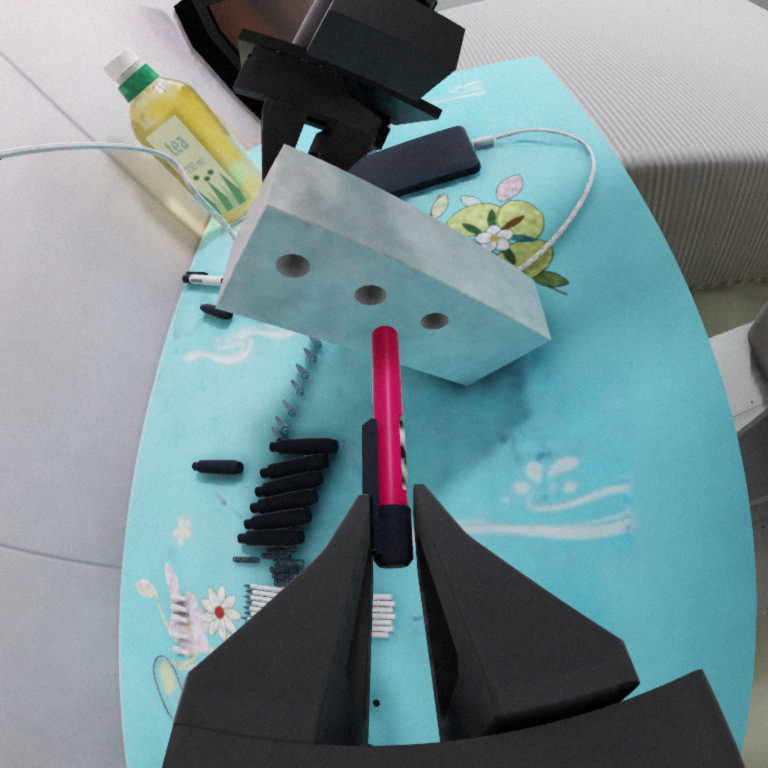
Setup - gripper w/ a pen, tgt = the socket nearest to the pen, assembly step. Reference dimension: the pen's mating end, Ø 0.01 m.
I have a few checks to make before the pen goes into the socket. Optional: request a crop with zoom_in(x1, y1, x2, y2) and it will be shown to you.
zoom_in(280, 250, 490, 460)
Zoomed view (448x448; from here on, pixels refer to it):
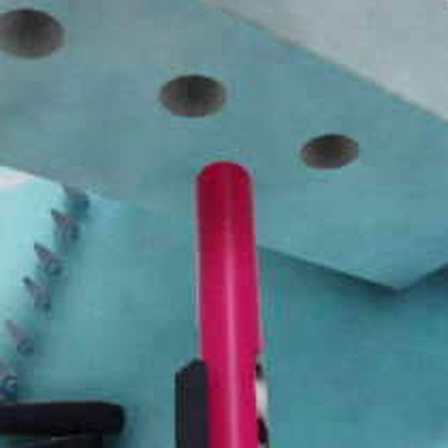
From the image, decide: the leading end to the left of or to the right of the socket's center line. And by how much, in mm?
Right, 5 mm
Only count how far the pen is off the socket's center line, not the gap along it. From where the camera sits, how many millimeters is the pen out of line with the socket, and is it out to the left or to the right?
5 mm, to the right
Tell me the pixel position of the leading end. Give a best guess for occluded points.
(223, 178)
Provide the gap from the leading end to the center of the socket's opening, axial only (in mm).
17 mm
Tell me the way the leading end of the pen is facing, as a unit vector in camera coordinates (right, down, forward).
[-0.03, -0.83, 0.56]
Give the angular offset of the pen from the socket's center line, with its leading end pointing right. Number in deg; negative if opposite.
0
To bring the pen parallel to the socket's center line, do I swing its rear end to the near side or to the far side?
Far side
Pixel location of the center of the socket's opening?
(192, 96)
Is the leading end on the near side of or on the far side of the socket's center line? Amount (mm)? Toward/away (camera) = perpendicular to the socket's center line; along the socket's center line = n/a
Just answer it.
Far side, 2 mm
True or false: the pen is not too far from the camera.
False
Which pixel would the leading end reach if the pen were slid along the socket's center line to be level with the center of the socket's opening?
(220, 101)
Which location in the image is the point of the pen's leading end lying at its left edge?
(195, 179)
